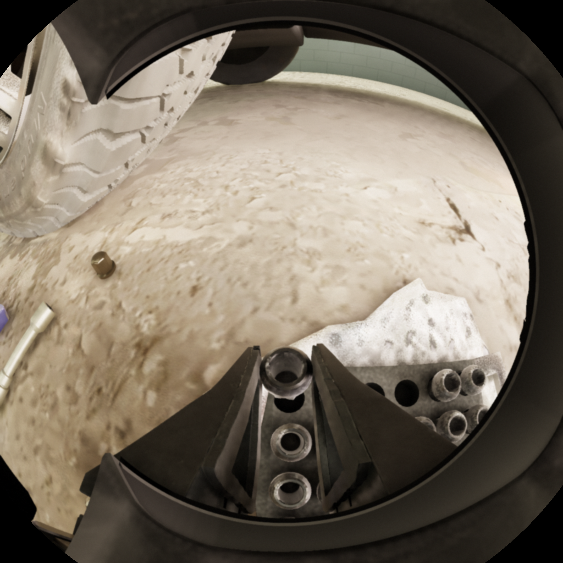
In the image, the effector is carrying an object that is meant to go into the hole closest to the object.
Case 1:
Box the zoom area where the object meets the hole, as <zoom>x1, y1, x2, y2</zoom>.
<zoom>230, 320, 330, 420</zoom>
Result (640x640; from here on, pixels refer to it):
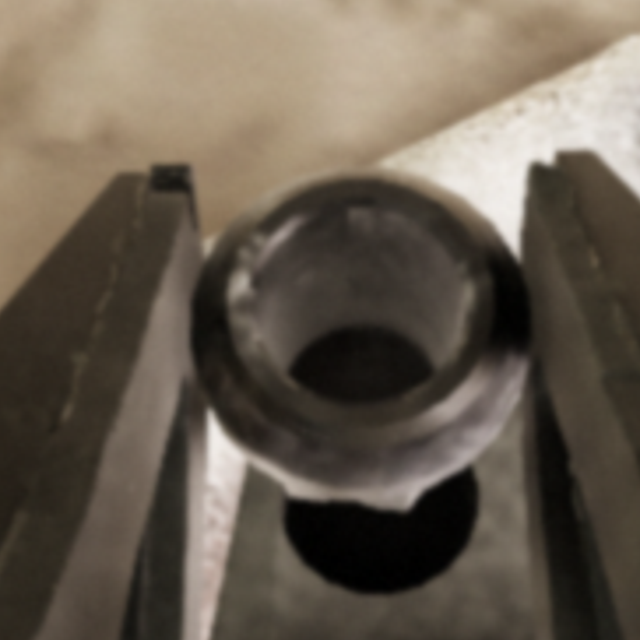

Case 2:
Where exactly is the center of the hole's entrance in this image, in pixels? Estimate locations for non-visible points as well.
(379, 499)

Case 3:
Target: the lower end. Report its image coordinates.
(361, 411)

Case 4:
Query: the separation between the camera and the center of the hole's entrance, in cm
14.7 cm

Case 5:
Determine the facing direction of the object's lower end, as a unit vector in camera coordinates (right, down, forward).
[0.02, 0.62, 0.78]

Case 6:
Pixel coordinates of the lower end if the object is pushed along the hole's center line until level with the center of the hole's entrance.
(356, 475)

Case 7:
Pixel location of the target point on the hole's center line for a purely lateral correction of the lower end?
(388, 439)

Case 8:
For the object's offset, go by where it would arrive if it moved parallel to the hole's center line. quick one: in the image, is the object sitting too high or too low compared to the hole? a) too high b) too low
a

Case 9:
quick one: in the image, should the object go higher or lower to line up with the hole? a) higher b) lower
b

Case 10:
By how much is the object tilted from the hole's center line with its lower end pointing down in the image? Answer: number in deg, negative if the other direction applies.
1

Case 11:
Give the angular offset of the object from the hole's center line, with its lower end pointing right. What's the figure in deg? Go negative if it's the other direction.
1

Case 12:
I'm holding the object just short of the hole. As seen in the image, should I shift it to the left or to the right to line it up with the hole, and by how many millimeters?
To the right, 2.0 mm

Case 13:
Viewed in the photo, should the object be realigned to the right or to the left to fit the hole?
Right
